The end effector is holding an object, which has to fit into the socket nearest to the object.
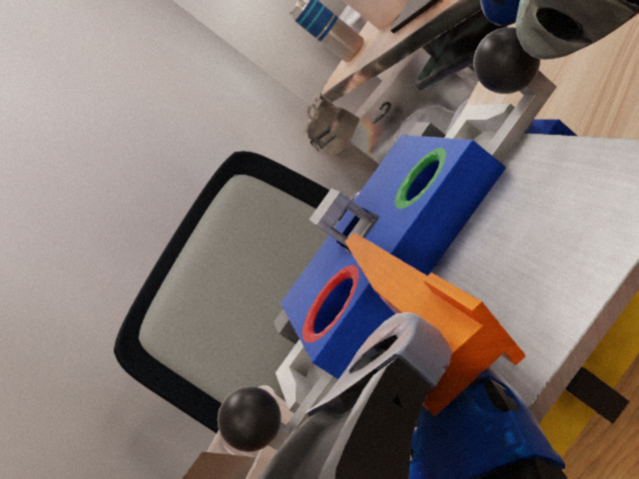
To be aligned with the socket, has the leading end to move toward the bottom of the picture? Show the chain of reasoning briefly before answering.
Leading end at [356, 245], socket at [351, 225]
Gap along the axis ≈ 26.5 mm
Pushed straight in, it lands at [338, 232]
Its miss has a component of 6.1 px toward the bottom of the picture
Scale that way ≈ 2.5 px/mm
Offset = 6.1 / 2.5 = 2.4 mm
Answer: no
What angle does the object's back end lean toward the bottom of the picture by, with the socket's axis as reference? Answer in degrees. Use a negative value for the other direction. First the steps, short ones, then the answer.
Leading end at [356, 245]
50 mm back along its center line: [403, 276]
If it were straight, that would be at [403, 279]
The difference has a component of 3.2 px toward the top of the picture
At about 3.48 px/mm, that's 3.2 / 3.48 = 0.9 mm
Its back end leans asin(0.9 / 50) = 1° that way, so its leading end points toward the bottom of the picture
Answer: -1
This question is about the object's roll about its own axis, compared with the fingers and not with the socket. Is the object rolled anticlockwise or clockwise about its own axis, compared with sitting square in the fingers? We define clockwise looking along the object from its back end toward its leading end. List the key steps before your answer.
Across its leading end, its midline runs from [350, 250] to [361, 240]
Square in the fingers, that would run from [352, 251] to [360, 239]
So it's rolled about 14° clockwise
Answer: clockwise
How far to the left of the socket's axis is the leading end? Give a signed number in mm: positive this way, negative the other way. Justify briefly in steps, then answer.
Leading end at [356, 245], socket at [351, 225]
Gap along the axis ≈ 26.5 mm
Pushed straight in, it lands at [338, 232]
Its miss has a component of 12.6 px to the left
Scale that way ≈ 2.46 px/mm
Offset = 12.6 / 2.46 = 5.1 mm
Answer: 5.1
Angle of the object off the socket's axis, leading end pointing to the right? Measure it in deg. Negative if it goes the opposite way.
0
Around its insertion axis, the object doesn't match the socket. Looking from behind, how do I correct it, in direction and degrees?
Counter-clockwise by 13°
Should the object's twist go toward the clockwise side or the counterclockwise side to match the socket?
counterclockwise
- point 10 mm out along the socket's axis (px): [358, 229]
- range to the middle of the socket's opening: 25.3 cm
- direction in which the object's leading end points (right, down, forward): [-0.21, -0.17, 0.96]
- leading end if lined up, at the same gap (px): [370, 237]
